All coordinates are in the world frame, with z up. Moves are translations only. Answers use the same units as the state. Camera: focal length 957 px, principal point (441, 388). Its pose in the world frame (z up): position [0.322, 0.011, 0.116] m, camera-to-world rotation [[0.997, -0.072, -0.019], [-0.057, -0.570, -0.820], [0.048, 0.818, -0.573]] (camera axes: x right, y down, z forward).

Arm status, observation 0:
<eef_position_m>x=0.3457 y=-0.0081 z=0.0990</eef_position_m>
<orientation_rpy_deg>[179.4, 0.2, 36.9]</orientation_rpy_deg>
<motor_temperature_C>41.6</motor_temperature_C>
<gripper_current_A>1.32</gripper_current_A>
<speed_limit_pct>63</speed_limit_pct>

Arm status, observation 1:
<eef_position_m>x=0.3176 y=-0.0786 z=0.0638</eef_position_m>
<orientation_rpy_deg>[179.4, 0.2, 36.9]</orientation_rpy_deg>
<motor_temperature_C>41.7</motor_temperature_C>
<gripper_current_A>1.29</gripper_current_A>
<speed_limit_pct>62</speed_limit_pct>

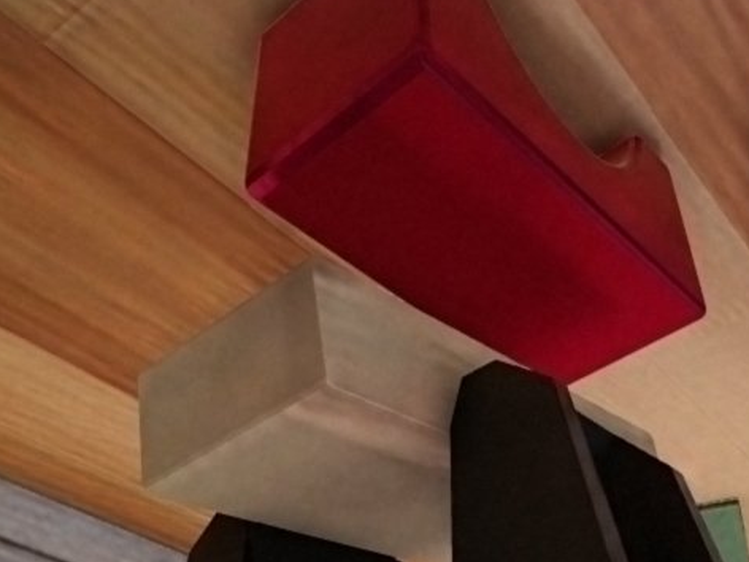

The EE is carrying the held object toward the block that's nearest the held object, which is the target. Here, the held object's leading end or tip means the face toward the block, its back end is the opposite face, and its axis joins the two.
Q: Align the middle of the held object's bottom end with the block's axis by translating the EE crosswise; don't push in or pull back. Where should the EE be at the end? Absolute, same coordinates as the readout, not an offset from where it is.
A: x=0.3273 y=-0.0794 z=0.0638

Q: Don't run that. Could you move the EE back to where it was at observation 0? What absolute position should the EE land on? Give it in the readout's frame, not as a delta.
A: x=0.3457 y=-0.0081 z=0.0990
